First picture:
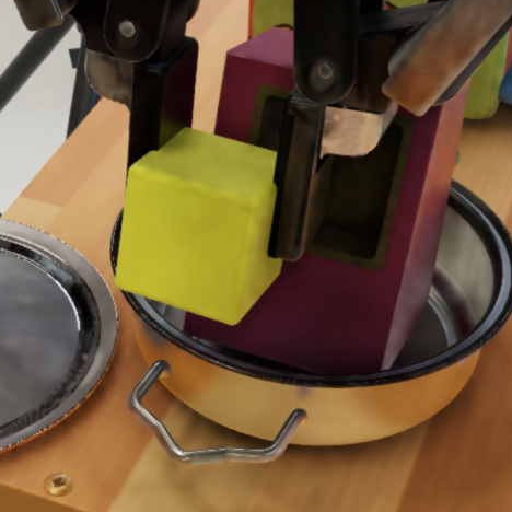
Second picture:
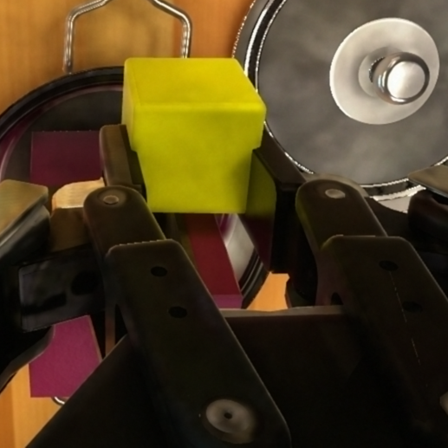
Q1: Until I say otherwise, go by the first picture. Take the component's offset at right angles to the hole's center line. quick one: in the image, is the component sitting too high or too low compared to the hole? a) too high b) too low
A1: b
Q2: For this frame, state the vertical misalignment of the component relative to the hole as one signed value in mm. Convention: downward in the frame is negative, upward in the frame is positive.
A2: -4.9 mm
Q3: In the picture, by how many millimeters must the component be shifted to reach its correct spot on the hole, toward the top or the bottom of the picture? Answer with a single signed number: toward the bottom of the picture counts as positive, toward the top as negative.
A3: -4.9 mm
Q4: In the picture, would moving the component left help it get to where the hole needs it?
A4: No
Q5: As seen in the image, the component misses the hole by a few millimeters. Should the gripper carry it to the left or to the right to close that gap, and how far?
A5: To the right, 17.7 mm
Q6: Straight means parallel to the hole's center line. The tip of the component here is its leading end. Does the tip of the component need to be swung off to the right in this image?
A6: No.
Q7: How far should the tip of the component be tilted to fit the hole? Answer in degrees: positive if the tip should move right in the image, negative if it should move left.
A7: -2°
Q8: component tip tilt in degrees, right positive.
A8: 2
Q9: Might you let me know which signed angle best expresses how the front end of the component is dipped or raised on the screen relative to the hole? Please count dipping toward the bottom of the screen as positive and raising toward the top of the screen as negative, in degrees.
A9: -5°
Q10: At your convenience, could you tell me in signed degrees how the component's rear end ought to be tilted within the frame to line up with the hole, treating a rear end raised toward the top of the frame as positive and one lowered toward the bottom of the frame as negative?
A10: +5°
